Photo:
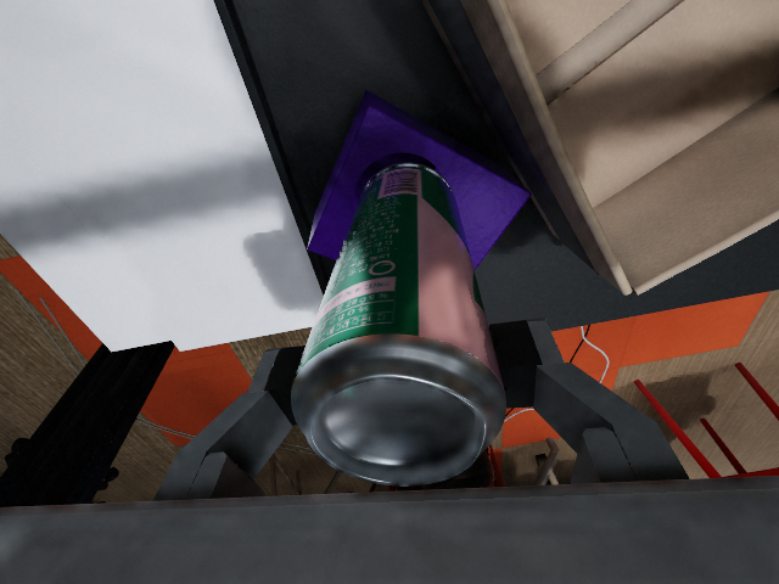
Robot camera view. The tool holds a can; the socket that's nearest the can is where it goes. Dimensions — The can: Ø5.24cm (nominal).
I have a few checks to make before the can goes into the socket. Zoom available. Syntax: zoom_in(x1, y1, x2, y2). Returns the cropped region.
zoom_in(200, 60, 670, 530)
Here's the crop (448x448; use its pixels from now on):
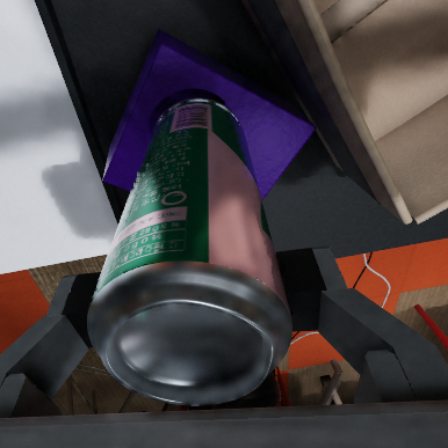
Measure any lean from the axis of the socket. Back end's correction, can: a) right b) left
a
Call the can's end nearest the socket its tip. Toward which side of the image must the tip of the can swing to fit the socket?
Left
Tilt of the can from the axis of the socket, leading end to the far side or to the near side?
far side
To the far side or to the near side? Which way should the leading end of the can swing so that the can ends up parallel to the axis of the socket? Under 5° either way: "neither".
neither
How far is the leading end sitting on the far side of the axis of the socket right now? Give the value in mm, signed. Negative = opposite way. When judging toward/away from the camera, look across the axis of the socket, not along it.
-3.2
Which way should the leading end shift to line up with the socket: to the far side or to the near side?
far side
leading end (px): (197, 144)
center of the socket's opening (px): (191, 134)
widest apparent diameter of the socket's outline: 90 px
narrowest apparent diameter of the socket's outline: 84 px
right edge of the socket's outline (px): (234, 121)
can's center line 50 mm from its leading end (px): (195, 188)
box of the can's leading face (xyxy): [152, 97, 244, 185]
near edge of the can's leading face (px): (185, 98)
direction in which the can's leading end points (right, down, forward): [0.06, -0.57, 0.82]
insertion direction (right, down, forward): [-0.08, -0.59, 0.80]
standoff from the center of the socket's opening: 23.6 mm
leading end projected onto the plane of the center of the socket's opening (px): (193, 129)
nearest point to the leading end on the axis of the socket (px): (195, 150)
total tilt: 8°
